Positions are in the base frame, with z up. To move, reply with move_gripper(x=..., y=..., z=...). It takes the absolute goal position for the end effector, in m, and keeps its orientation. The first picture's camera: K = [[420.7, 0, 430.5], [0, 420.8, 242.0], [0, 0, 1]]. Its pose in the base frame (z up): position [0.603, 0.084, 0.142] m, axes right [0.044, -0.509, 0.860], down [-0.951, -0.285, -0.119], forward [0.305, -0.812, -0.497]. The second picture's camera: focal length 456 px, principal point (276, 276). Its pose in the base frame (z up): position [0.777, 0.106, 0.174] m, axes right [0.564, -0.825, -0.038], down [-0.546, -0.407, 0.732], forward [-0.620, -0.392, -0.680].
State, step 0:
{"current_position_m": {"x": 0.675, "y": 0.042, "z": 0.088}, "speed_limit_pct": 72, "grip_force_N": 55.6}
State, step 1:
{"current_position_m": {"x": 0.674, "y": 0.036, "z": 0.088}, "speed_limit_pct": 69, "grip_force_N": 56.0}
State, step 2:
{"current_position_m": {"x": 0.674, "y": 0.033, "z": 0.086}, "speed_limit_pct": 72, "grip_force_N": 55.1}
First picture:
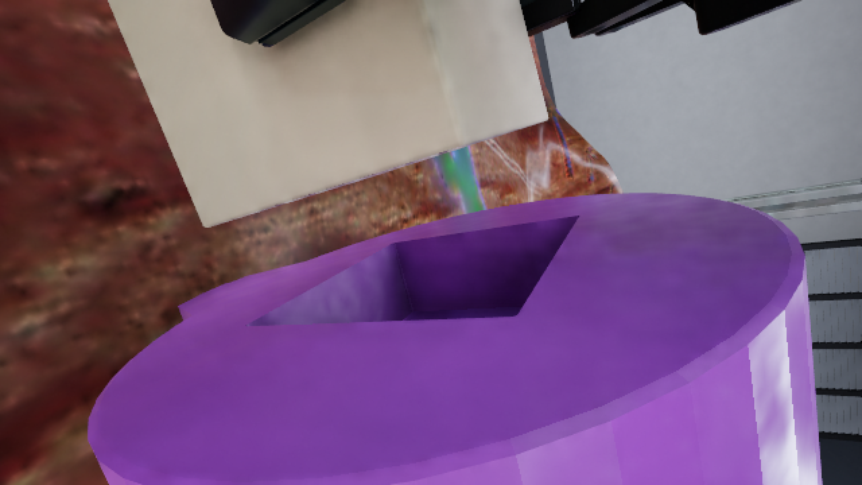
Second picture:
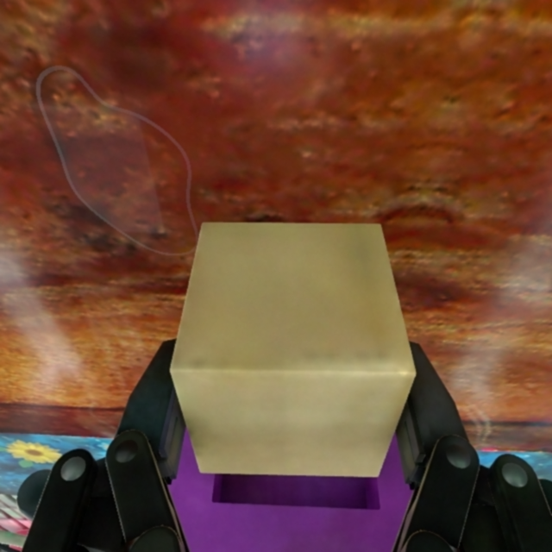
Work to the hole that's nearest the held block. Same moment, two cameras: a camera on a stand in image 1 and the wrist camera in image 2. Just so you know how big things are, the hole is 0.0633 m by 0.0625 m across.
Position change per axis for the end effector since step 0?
{"x": -0.001, "y": -0.009, "z": -0.002}
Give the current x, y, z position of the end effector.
{"x": 0.674, "y": 0.033, "z": 0.086}
